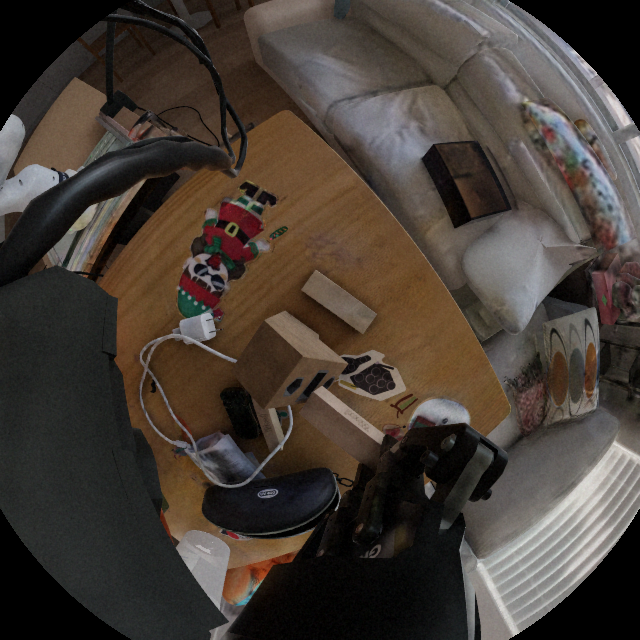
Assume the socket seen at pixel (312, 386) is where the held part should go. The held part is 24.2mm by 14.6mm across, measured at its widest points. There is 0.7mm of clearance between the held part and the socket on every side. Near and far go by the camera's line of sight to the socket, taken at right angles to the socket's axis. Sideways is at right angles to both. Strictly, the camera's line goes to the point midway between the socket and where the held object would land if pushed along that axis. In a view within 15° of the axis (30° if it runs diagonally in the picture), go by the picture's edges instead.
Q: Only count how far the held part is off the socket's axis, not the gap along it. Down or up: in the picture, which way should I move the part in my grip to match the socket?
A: up
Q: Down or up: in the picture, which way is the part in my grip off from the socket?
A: down
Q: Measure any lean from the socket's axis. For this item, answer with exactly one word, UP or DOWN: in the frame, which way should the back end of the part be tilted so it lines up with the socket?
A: DOWN
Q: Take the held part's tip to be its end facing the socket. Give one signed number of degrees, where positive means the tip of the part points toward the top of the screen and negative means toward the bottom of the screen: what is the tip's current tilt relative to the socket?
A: -3.3
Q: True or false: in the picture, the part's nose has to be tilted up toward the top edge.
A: True
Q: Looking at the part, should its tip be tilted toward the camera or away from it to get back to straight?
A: away
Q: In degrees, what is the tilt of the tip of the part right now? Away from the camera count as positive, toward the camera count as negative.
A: -6.7°
